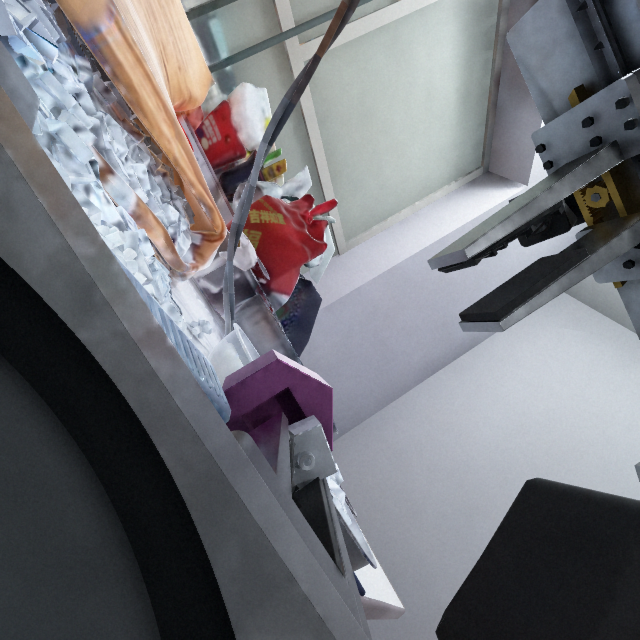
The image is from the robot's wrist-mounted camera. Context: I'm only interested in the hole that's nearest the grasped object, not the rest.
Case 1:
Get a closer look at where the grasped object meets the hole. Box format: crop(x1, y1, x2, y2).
crop(190, 340, 370, 520)
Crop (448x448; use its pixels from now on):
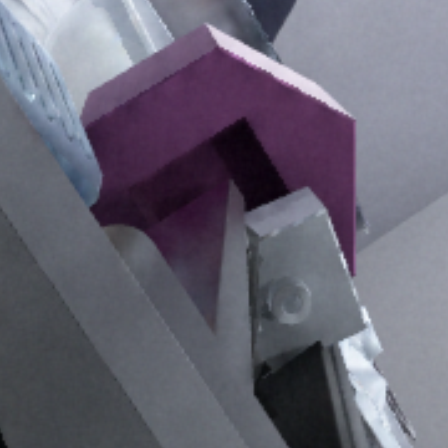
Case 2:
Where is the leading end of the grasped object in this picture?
[272, 264]
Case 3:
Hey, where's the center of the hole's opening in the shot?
[220, 207]
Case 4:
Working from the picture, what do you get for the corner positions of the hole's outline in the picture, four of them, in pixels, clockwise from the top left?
[126, 189], [244, 116], [309, 225], [196, 299]
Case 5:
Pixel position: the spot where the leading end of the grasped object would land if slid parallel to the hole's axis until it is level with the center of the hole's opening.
[269, 257]
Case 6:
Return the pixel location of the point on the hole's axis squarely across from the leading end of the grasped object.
[221, 213]
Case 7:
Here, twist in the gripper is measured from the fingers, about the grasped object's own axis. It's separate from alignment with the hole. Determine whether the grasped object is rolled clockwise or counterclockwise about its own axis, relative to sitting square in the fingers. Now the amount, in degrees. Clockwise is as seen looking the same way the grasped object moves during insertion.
clockwise, 12°
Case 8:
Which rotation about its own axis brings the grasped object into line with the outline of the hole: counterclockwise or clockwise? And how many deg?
counterclockwise, 10°
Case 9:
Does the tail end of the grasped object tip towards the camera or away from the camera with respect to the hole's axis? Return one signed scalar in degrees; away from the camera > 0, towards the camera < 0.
-2
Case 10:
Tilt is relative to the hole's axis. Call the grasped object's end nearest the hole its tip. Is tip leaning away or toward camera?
away
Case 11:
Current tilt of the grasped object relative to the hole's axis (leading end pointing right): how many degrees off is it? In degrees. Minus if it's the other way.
-2
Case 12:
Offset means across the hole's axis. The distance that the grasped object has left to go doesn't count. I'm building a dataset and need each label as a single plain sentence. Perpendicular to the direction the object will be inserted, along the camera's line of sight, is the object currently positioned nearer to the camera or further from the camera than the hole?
It is positioned further from the camera.
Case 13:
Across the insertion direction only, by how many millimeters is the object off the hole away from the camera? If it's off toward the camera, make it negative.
+10.0 mm
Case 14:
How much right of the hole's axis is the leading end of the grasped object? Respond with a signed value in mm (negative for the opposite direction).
4.7
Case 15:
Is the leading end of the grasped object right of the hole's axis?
yes
